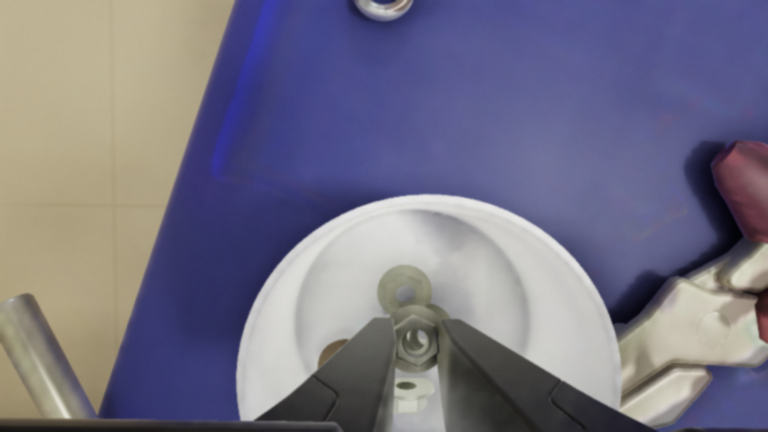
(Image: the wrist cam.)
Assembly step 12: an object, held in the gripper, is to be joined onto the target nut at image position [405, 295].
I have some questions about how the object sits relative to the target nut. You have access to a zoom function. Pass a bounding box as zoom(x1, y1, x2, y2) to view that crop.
zoom(340, 250, 510, 420)
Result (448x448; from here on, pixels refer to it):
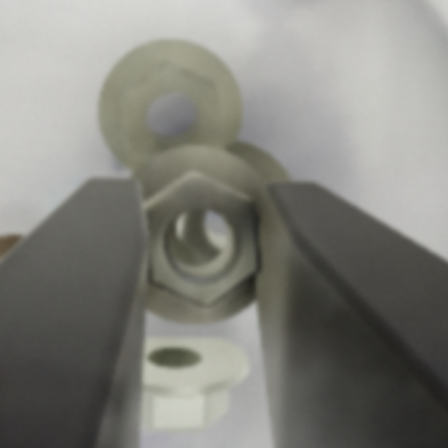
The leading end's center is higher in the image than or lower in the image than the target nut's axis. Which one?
Lower
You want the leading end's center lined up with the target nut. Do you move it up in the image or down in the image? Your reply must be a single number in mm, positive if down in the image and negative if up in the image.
-5
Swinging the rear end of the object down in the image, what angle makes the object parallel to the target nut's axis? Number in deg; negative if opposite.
9
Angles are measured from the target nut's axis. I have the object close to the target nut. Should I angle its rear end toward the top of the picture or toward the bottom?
Bottom
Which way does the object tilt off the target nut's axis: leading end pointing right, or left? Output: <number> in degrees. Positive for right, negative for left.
-1
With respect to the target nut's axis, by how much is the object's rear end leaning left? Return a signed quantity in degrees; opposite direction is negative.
-1
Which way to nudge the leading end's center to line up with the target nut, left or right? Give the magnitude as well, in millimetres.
Left, 1 mm
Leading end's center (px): [194, 233]
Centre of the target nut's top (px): [173, 120]
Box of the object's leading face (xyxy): [107, 145, 281, 322]
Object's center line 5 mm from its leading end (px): [200, 242]
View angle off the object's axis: 9 degrees
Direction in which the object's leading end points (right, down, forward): [-0.03, 0.10, 0.99]
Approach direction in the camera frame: [-0.02, -0.06, 1.00]
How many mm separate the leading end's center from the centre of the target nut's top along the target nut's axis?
Hard to tell from nearly end-on: probably 15 to 29 mm. A look from the side would settle it.
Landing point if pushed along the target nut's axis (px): [179, 175]
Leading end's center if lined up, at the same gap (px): [188, 169]
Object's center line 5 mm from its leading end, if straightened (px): [199, 252]
